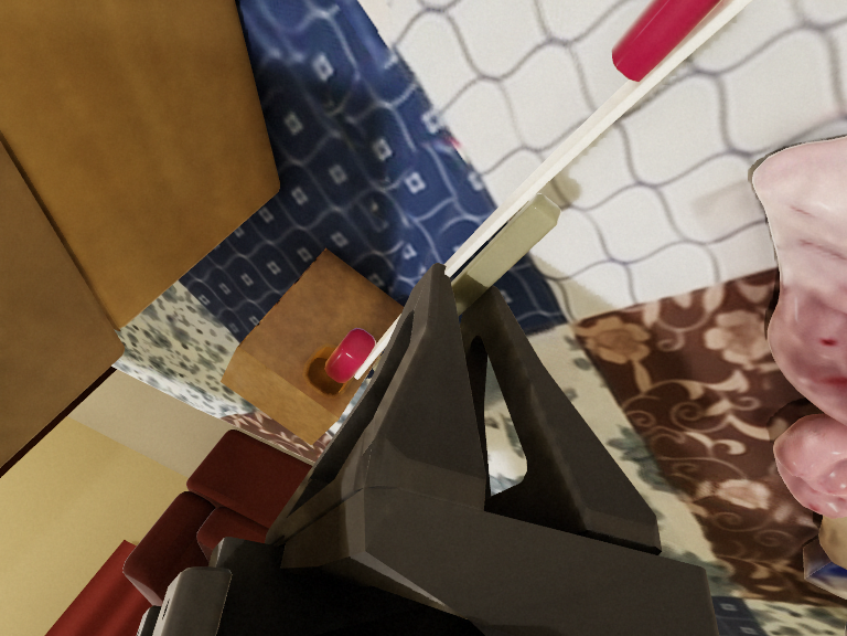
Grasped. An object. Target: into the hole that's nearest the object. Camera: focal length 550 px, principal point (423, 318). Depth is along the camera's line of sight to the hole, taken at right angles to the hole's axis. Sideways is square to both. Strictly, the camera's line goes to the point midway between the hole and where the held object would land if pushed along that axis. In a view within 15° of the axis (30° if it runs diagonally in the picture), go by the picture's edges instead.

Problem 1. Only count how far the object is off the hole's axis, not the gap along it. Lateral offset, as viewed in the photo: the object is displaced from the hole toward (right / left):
Right
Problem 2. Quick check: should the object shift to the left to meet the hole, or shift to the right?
It should shift to the left.
